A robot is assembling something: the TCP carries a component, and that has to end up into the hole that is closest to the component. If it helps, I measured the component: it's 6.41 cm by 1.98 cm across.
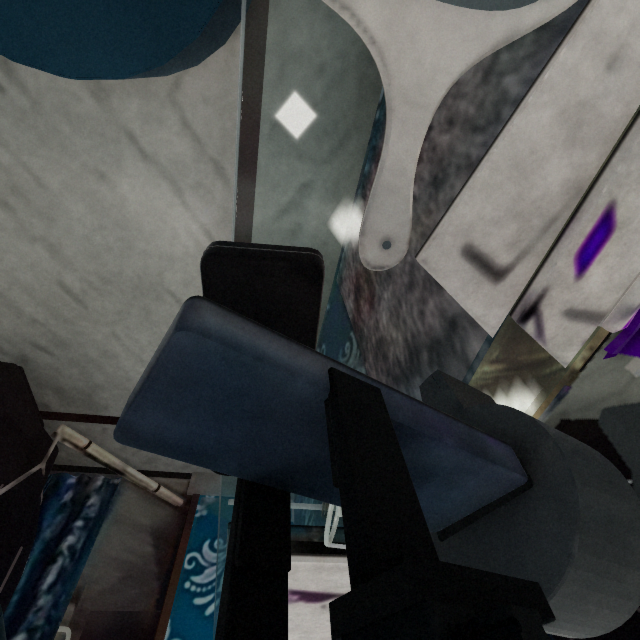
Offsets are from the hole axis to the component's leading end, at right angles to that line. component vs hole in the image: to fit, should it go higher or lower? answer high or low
low
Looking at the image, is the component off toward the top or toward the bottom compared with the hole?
It's off toward the top of the image.
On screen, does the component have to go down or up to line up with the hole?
Down
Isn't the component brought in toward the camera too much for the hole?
Yes
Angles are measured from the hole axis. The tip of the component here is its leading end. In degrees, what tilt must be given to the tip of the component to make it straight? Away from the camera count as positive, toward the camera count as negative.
-4°
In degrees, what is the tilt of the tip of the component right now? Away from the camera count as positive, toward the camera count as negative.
+4°
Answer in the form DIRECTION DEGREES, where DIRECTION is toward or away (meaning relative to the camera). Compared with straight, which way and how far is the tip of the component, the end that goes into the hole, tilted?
away 4
